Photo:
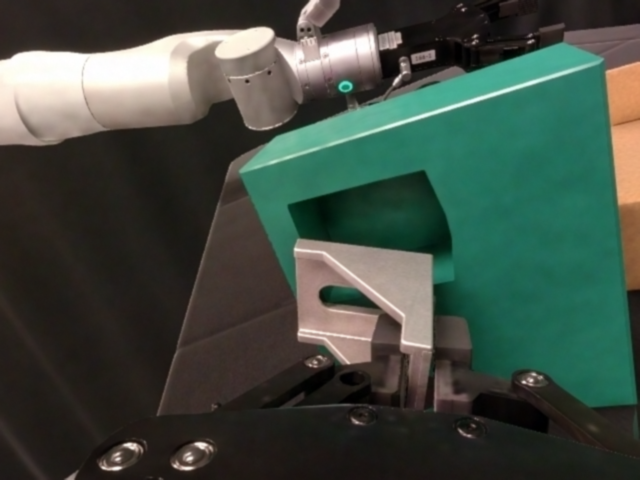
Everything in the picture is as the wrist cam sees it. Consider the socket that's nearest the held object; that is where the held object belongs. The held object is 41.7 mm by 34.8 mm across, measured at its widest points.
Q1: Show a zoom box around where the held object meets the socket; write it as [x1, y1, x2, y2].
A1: [110, 80, 500, 470]
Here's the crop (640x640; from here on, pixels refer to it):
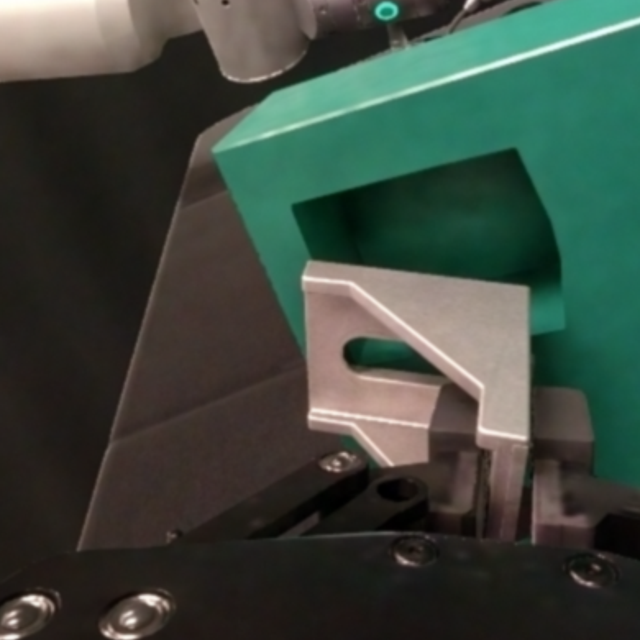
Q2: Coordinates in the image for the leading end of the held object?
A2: [417, 344]
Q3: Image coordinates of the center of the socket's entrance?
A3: [433, 266]
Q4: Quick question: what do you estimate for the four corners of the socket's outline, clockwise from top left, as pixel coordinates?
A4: [288, 204], [529, 140], [579, 327], [356, 366]
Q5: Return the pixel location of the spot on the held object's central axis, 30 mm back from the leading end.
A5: [391, 456]
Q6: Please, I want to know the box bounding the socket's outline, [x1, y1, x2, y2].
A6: [288, 140, 579, 366]
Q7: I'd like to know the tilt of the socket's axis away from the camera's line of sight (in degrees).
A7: 29.3°
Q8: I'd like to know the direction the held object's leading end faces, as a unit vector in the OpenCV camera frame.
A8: [0.22, -0.48, 0.85]
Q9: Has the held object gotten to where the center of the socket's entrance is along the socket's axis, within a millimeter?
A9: yes
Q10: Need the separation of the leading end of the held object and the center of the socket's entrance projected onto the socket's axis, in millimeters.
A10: 0.5 mm
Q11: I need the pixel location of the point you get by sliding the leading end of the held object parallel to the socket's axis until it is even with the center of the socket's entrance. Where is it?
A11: [417, 343]
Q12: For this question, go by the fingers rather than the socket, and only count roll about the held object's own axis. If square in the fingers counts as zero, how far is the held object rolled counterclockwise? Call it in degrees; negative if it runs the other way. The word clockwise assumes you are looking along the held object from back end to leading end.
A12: -5.3
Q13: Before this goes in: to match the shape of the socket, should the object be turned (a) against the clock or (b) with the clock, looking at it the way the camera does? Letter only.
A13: a
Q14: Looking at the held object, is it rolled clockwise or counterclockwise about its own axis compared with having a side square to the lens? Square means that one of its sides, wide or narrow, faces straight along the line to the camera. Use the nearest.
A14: counterclockwise
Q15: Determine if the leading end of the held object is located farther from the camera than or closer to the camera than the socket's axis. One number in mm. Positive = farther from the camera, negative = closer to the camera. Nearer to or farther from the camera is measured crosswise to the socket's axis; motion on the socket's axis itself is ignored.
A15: 17.1
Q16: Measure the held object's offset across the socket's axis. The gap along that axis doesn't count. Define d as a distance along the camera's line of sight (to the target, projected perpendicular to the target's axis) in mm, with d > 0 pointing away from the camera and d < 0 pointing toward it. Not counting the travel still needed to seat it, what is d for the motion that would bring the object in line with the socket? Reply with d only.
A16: -17.1
